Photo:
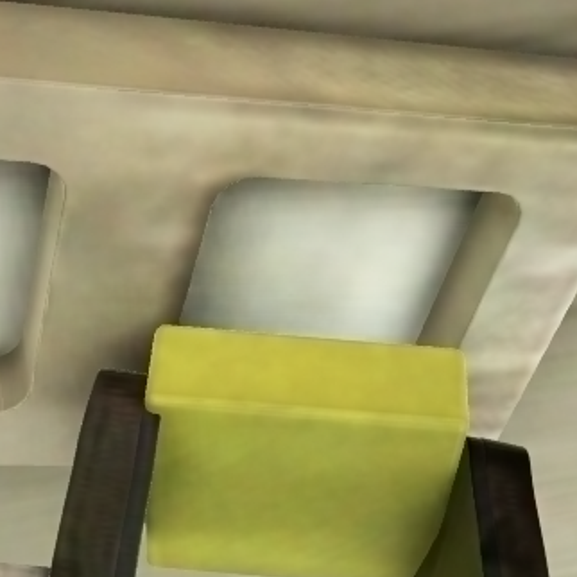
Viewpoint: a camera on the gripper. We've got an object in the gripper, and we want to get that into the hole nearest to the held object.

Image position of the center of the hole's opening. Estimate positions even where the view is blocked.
(334, 311)
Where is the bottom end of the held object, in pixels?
(299, 424)
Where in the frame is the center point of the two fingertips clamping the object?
(296, 458)
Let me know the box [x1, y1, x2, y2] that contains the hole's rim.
[153, 173, 533, 420]
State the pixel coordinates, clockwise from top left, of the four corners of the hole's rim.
(220, 173), (533, 195), (424, 420), (153, 417)
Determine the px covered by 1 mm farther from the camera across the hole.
6.1
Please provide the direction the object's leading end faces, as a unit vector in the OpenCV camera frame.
[0.08, -0.76, 0.65]
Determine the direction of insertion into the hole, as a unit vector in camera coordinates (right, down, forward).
[-0.19, -0.73, 0.65]
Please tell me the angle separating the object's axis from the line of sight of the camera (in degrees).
50°
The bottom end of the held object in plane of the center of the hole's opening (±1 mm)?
no
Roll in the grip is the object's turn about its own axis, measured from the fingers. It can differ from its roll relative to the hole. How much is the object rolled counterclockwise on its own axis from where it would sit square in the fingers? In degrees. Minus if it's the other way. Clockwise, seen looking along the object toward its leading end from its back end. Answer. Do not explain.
8
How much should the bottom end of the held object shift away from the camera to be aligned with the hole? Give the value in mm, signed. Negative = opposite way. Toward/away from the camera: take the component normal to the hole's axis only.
-3
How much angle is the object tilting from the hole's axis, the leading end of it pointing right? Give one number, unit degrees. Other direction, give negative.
15
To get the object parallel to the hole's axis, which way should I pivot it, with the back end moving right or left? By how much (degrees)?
right, 15°
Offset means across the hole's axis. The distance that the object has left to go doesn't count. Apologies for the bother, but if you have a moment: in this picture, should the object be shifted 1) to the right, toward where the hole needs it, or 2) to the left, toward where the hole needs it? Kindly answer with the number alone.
1
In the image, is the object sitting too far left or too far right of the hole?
Left
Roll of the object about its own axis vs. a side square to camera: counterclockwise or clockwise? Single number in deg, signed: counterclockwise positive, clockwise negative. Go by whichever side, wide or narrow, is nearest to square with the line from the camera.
-3
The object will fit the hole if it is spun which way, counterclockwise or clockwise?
clockwise
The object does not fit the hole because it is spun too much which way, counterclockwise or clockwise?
counterclockwise
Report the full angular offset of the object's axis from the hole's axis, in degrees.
15°
